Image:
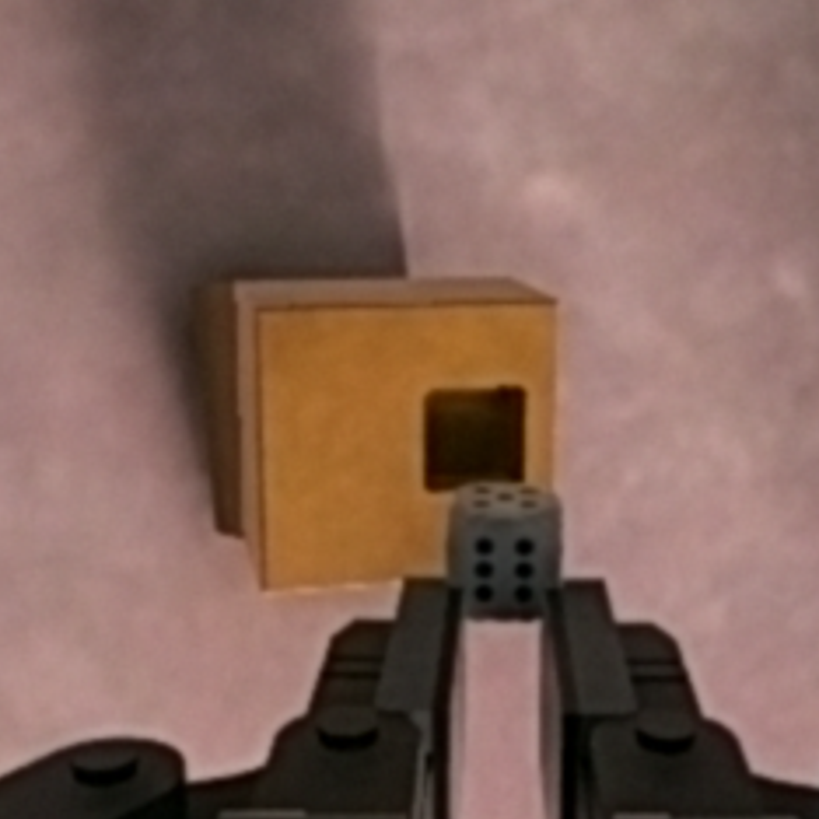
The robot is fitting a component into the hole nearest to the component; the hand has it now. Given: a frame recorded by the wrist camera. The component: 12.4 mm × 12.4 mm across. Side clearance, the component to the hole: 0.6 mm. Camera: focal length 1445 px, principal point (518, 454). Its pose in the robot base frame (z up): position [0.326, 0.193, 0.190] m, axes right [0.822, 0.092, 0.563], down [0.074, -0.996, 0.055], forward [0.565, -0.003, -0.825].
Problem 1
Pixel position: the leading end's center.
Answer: (504, 534)
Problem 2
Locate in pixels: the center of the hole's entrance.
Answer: (475, 439)
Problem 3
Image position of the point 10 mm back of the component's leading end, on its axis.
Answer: (504, 562)
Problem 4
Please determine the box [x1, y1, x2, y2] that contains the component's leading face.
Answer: [449, 481, 560, 586]
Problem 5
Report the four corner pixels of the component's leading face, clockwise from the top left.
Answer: (450, 481), (560, 482), (558, 586), (449, 585)
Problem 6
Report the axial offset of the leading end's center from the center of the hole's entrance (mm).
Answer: 25 mm
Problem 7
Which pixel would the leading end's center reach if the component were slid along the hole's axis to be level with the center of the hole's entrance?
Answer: (452, 477)
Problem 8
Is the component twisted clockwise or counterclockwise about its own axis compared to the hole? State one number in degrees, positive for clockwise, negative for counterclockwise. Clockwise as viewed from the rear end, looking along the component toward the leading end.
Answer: 0
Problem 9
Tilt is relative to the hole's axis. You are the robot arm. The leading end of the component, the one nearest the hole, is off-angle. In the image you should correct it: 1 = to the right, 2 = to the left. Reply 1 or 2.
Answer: 2
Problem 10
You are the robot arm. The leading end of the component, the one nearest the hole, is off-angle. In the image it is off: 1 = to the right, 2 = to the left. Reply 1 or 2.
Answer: 1
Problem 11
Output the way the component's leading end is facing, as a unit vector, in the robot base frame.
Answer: [0.52, 0.25, -0.82]
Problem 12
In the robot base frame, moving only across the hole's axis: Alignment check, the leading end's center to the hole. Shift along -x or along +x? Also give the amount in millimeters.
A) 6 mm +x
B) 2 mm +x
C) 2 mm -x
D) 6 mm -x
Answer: B
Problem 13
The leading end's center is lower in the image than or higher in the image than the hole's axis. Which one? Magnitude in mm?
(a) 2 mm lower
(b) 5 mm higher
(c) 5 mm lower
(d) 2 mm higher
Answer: c
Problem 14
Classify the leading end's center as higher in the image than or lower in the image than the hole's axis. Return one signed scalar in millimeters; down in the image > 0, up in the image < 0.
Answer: 5
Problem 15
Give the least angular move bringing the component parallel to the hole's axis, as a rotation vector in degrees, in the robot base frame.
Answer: [-3, 15, 3]
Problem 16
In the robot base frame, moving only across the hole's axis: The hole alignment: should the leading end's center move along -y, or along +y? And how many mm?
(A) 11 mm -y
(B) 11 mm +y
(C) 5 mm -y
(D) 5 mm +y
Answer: D
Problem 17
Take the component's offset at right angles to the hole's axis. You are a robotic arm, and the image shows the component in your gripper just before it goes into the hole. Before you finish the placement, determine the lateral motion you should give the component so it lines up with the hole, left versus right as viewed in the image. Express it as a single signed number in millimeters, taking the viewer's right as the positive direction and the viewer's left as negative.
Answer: +3 mm
